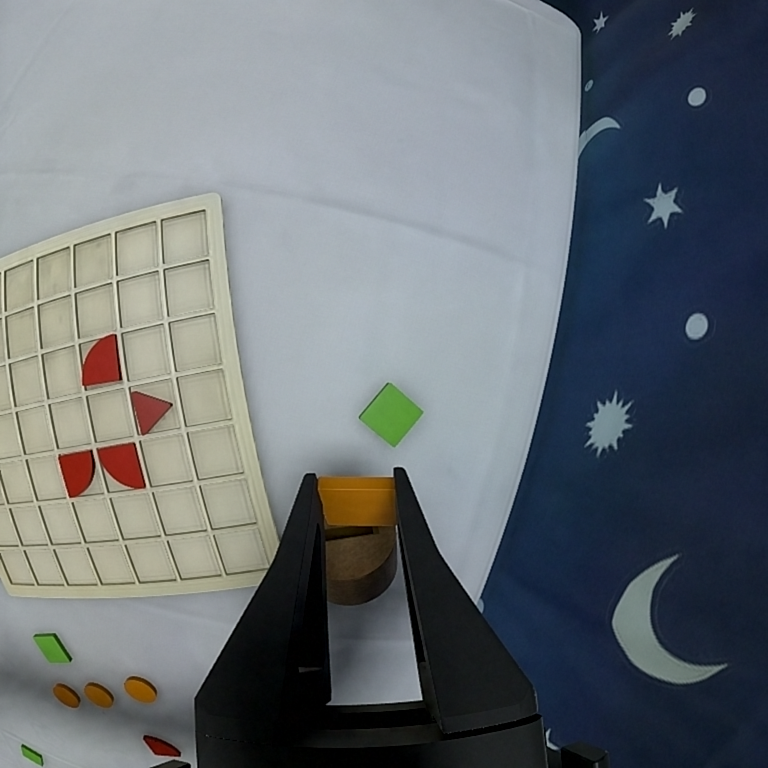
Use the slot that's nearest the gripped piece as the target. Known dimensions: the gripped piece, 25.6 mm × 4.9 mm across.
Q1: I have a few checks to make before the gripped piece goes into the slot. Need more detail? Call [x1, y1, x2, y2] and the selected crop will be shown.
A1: [280, 440, 490, 650]
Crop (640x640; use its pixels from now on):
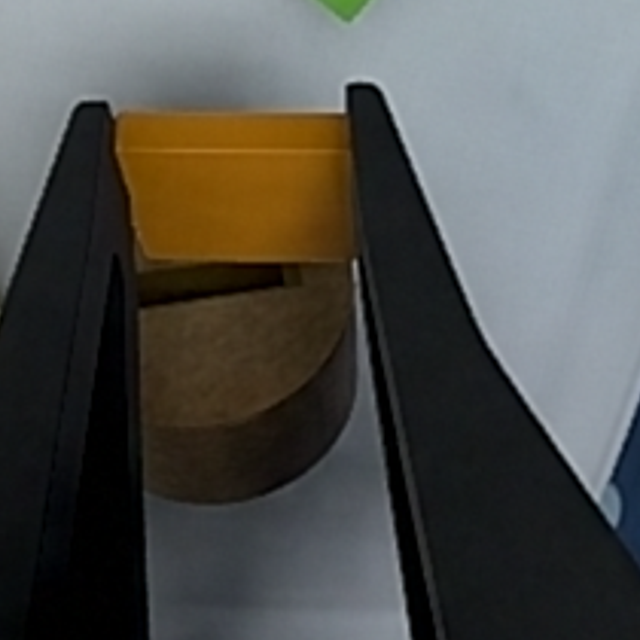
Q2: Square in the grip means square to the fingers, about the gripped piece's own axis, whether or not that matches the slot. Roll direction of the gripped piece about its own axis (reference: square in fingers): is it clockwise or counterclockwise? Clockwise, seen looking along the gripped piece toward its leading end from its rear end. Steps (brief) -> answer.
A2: Across its leading end, its midline runs from (147, 241) to (359, 244)
Square in the fingers, that would run from (147, 249) to (358, 235)
So it's rolled about 5° clockwise
Answer: clockwise
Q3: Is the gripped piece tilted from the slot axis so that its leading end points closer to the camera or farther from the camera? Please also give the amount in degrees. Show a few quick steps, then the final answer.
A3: If it were straight, the gripped piece would be seen about 33° from end-on
It's seen about 27° from end-on
Its rear end leans 33 - 27 = 6° closer to the camera, so its leading end points farther from the camera
Answer: farther, 6 deg
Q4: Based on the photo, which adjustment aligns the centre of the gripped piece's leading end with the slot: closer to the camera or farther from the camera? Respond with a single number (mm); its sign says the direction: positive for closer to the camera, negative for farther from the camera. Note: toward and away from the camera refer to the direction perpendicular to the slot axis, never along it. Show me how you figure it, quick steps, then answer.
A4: Leading end at (252, 243), slot at (191, 283)
Gap along the axis ≈ 26.8 mm
Pushed straight in, it lands at (268, 346)
Its miss has a component of 75.7 px closer to the camera
Scale that way ≈ 6.03 px/mm
Offset = 75.7 / 6.03 = 12.6 mm
Answer: -12.6
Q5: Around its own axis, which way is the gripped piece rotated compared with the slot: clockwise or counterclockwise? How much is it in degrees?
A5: clockwise, 12 deg
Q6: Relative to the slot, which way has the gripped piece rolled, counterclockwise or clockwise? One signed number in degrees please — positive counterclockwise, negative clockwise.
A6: -12
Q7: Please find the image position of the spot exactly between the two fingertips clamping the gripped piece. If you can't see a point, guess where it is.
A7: (230, 114)
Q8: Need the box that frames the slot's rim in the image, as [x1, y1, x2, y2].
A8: [99, 252, 285, 313]
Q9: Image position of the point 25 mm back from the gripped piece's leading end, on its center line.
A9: (233, 134)
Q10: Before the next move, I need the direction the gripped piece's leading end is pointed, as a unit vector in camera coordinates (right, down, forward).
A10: [0.04, 0.73, 0.69]
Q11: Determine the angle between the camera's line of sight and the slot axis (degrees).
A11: 32 deg
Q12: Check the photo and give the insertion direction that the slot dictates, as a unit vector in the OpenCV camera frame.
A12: [0.04, 0.79, 0.61]
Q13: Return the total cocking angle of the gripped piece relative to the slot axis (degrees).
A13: 6 deg
